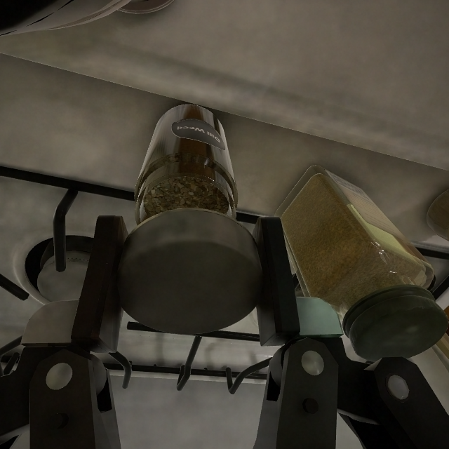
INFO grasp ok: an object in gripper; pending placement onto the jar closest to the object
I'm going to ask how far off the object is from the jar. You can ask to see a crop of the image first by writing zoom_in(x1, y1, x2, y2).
zoom_in(90, 130, 310, 350)
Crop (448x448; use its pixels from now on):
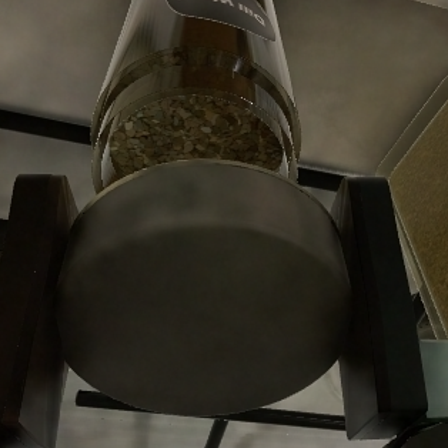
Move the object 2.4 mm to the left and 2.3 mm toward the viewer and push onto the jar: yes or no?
No. Tilt the object's tail end 3 degrees toward the viewer, pivoting on its leading end. Then make that move, and push it straight on.
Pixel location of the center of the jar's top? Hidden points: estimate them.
(196, 180)
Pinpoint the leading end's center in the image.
(207, 269)
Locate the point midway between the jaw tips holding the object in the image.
(207, 192)
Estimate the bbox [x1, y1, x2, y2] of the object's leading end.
[64, 156, 342, 353]
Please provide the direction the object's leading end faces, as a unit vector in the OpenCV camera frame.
[-0.08, -0.62, 0.78]
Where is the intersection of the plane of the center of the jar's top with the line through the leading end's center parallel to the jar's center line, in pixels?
(208, 190)
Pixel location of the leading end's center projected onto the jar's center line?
(192, 258)
